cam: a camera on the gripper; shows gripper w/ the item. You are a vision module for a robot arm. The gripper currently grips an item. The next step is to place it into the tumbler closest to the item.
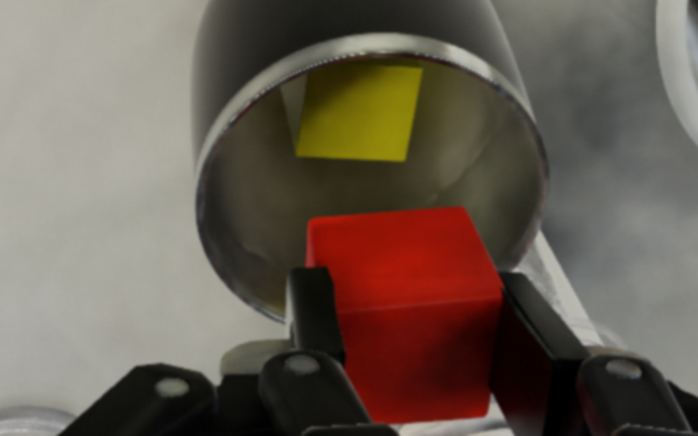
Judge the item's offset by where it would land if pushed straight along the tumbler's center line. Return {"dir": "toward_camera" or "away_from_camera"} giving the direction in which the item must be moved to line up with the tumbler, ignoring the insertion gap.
{"dir": "toward_camera"}
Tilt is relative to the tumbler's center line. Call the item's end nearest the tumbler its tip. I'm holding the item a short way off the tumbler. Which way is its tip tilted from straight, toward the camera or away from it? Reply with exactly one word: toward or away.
away
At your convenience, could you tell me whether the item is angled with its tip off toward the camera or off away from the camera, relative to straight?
Away
